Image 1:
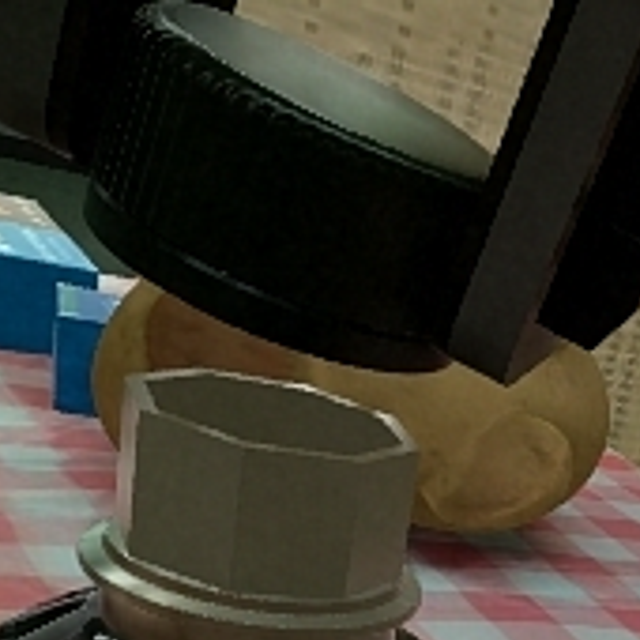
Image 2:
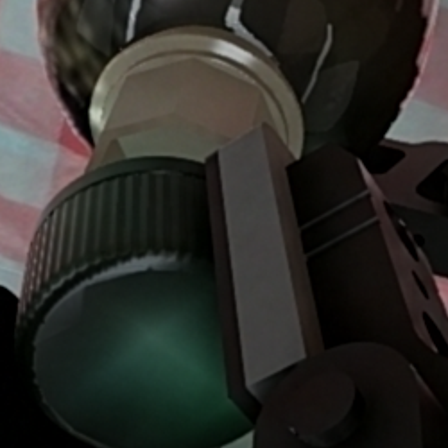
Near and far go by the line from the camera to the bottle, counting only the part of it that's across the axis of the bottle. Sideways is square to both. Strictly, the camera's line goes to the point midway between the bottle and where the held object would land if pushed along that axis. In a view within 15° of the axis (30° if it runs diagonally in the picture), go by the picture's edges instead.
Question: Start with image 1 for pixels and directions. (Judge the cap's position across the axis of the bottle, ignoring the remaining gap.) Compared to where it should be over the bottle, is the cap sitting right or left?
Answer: left

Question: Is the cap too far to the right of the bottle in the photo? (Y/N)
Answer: N

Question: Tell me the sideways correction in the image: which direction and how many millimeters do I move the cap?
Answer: Right, 0.7 mm

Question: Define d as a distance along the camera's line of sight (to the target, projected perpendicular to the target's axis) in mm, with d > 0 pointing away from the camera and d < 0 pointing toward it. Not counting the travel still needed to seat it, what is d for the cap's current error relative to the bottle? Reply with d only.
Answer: -0.9

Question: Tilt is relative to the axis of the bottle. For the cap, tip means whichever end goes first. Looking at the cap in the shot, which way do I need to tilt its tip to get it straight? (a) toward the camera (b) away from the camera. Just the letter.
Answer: a

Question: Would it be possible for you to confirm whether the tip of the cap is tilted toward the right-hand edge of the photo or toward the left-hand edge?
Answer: It is tilted toward the left-hand edge.

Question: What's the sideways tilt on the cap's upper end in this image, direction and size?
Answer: Right, 9°

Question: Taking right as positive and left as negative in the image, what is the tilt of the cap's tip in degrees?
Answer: -9°
